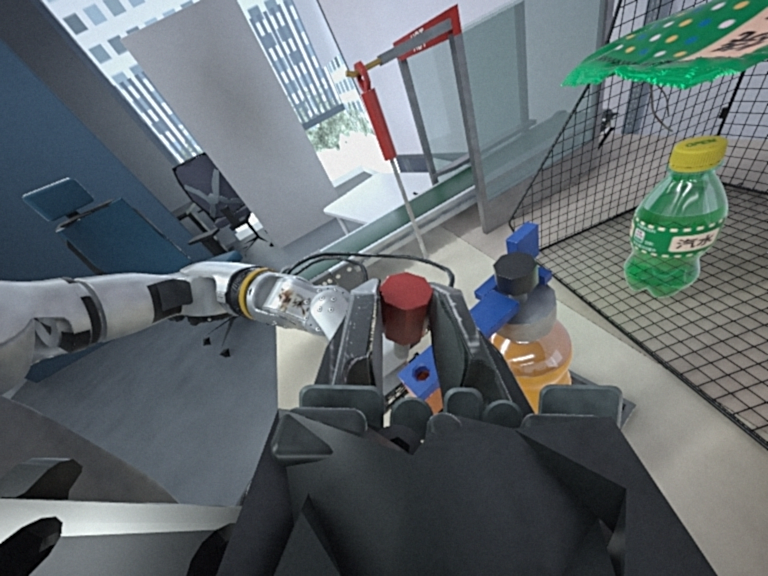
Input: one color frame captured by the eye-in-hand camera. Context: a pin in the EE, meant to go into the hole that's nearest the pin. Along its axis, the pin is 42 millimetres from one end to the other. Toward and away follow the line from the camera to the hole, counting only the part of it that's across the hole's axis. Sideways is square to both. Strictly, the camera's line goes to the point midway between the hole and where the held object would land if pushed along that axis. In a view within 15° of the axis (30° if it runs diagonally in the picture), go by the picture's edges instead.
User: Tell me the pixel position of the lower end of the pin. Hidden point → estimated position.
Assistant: x=400, y=356
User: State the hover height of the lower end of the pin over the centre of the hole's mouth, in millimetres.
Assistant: 24
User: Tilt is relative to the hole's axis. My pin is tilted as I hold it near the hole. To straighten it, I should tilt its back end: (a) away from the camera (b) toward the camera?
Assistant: a
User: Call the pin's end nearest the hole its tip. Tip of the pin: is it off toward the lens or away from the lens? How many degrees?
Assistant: Away from the lens, 12.1°
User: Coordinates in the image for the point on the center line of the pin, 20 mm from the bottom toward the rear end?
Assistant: x=403, y=328
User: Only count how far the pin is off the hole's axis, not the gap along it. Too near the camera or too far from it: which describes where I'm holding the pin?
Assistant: Too near the camera.
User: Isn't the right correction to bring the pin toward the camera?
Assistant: No
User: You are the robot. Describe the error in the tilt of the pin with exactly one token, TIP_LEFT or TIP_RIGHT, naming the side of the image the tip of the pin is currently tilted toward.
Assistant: TIP_LEFT
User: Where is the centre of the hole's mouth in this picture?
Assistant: x=421, y=372
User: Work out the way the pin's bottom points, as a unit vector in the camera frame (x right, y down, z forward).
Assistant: [0.00, 0.71, 0.70]
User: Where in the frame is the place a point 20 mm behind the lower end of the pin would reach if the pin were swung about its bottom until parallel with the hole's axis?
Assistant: x=384, y=328
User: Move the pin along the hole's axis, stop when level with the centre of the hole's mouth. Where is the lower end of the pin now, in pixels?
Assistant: x=417, y=382
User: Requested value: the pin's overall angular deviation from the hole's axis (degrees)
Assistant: 22.2
